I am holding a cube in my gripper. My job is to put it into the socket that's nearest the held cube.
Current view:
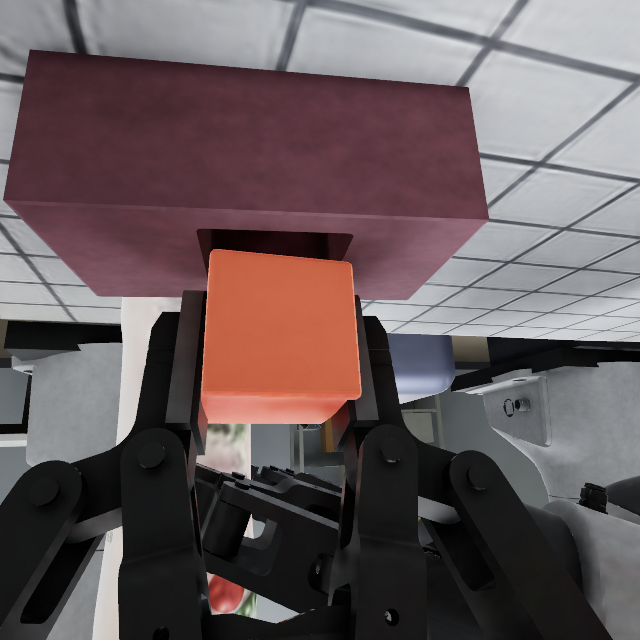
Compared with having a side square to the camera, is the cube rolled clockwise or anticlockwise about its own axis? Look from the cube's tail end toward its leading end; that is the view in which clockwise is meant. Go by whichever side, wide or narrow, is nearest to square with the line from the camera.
Clockwise

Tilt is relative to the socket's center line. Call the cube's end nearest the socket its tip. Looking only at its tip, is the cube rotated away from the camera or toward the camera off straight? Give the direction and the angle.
Away from the camera, 6°
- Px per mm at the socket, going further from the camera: 1.4
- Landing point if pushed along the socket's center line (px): [272, 260]
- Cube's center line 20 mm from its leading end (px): [272, 354]

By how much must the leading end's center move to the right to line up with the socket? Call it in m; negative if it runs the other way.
0.0002

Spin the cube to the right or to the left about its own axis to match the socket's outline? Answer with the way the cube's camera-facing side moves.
Left

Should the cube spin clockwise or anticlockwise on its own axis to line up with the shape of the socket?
Anticlockwise

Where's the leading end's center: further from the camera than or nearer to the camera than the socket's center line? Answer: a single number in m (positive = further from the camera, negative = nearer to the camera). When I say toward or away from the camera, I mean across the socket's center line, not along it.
-0.0019
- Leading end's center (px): [272, 286]

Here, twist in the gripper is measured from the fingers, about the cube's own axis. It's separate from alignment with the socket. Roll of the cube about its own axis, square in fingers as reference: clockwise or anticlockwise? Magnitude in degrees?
6° clockwise
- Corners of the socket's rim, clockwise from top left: [195, 228], [354, 233], [329, 287], [209, 285]
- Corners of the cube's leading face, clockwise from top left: [210, 246], [353, 260], [318, 315], [205, 307]
